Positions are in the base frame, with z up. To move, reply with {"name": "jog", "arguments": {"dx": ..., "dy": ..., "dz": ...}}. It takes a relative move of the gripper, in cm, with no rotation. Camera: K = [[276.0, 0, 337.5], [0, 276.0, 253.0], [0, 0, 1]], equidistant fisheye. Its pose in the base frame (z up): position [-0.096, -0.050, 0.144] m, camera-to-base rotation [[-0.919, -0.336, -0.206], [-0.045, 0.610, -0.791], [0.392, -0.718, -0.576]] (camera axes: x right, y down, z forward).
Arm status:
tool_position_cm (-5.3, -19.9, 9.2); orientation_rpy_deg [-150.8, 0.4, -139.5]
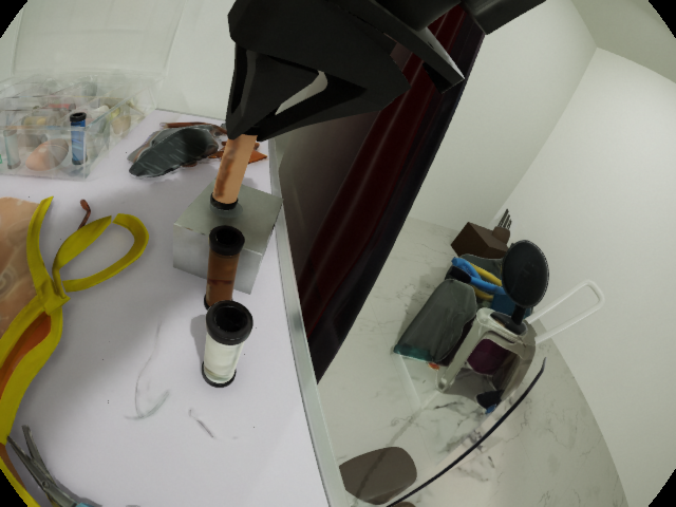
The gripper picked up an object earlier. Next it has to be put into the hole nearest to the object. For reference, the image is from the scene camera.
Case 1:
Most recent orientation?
[-150.8, 0.4, -139.5]
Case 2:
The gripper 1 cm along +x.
{"name": "jog", "arguments": {"dx": 1.0, "dy": 0.0, "dz": 0.0}}
